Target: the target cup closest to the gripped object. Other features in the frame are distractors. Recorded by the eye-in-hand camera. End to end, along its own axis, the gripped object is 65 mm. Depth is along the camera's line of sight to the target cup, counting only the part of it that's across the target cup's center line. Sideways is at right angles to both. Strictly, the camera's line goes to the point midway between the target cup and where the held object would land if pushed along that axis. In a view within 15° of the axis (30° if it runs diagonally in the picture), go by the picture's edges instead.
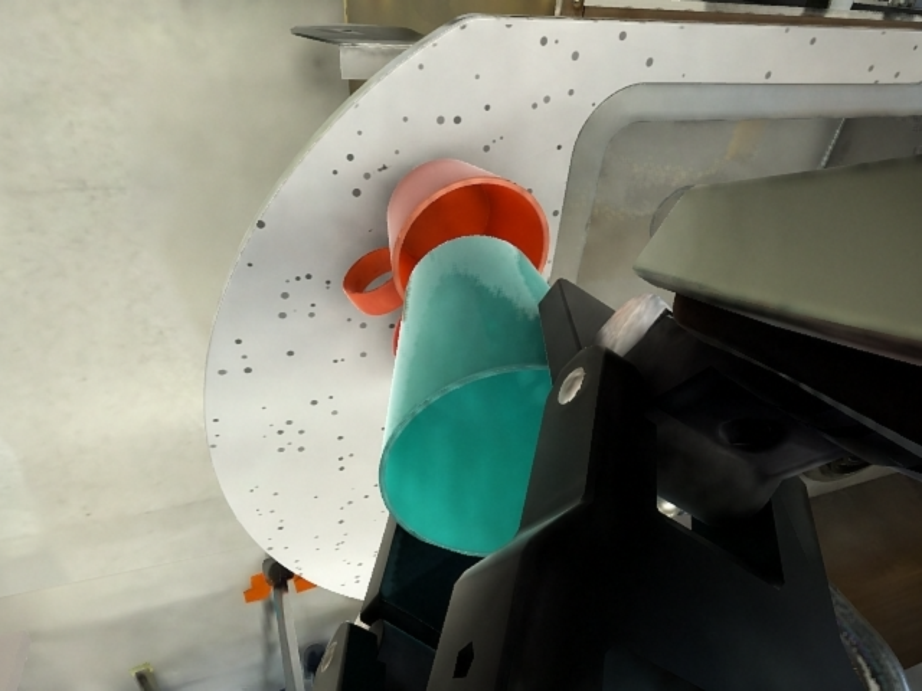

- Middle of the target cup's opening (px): [474, 259]
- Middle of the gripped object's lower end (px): [472, 296]
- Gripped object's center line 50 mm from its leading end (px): [502, 417]
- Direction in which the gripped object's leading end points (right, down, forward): [-0.11, -0.56, 0.82]
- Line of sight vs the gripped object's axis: 30 deg
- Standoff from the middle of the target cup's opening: 39.2 mm
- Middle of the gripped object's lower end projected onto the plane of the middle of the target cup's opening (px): [433, 236]
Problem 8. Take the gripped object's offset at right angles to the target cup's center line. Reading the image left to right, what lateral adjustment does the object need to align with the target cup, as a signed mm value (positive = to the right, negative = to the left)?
+7.0 mm
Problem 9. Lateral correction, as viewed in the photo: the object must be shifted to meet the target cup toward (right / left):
Right
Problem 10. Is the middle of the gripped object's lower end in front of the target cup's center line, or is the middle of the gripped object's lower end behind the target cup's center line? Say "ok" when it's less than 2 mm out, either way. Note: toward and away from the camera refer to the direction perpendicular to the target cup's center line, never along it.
In front
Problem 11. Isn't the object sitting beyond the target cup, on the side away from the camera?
No
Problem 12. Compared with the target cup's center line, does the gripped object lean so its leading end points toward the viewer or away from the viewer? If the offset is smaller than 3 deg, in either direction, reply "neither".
Away
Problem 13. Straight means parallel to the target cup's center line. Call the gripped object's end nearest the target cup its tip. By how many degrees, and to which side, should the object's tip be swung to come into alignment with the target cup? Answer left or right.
9 degrees, left
